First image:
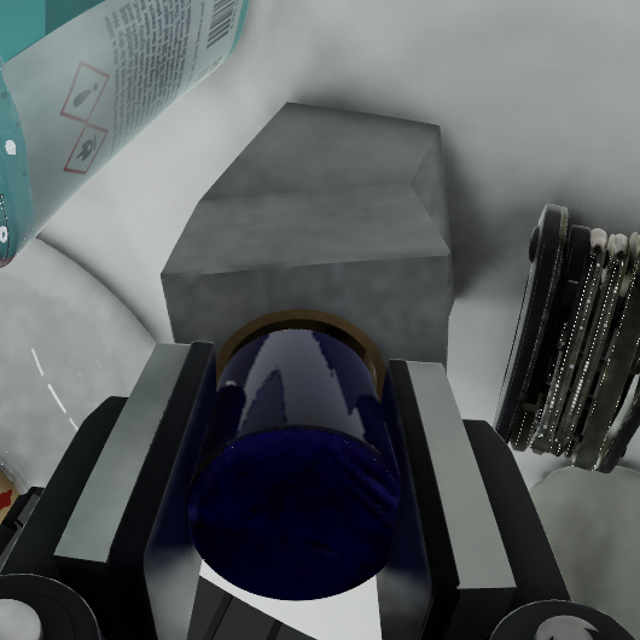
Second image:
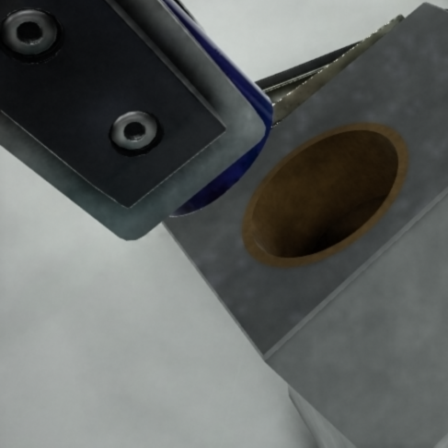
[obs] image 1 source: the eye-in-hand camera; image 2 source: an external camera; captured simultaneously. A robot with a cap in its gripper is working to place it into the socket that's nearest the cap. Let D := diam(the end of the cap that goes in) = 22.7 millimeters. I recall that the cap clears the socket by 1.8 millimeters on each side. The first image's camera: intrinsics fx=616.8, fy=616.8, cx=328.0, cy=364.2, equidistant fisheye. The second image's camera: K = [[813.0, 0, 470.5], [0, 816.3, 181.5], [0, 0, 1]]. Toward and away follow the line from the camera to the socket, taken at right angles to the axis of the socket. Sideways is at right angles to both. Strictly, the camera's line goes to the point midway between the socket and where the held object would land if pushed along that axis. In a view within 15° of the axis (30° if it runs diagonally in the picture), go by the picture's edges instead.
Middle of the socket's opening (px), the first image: (299, 387)
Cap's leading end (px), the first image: (296, 403)
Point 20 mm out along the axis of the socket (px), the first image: (299, 465)
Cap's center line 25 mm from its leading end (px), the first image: (297, 514)
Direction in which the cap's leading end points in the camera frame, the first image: [-0.05, -0.41, 0.91]
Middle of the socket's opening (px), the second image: (323, 190)
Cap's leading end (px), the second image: (212, 152)
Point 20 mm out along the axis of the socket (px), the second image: (252, 98)
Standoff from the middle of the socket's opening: 17 mm
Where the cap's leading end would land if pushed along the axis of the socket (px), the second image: (278, 227)
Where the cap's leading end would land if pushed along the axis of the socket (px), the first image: (296, 341)
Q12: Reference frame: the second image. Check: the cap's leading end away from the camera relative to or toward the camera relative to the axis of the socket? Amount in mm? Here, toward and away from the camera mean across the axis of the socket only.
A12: 0 mm
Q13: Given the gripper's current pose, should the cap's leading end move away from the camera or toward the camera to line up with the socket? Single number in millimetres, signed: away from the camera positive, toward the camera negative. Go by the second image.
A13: 0
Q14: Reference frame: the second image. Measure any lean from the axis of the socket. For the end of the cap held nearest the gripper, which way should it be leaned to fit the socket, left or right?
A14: right
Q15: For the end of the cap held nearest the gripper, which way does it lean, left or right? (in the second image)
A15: left
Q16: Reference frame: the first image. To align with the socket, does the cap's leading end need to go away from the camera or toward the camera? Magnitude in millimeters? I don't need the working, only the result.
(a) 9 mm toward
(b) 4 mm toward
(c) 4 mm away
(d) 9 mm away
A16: d
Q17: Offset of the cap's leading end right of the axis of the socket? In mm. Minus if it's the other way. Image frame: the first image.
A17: -1
